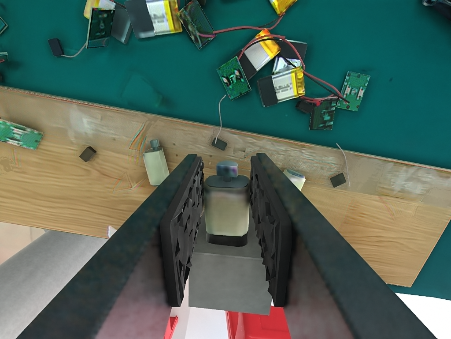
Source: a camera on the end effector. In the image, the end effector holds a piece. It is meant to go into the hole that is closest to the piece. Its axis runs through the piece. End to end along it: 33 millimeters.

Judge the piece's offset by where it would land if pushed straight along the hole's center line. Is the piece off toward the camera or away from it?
toward

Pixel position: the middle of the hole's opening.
[227, 236]

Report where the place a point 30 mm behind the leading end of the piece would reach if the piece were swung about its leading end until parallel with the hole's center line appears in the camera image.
[231, 169]

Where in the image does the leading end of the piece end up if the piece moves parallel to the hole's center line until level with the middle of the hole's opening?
[226, 239]

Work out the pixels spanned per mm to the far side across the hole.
1.2

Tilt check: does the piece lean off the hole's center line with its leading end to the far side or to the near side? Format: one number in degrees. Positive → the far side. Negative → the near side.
5.9

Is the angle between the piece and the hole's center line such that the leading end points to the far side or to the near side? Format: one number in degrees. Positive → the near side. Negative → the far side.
-5.9

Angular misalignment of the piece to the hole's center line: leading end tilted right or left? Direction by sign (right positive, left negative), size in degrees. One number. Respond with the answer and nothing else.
3.5

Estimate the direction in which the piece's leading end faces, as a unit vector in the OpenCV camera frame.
[0.01, 0.92, 0.40]

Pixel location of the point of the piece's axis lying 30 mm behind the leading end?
[227, 172]

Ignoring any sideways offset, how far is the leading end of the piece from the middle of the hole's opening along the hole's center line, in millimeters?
5.5 mm

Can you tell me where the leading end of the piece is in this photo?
[227, 229]
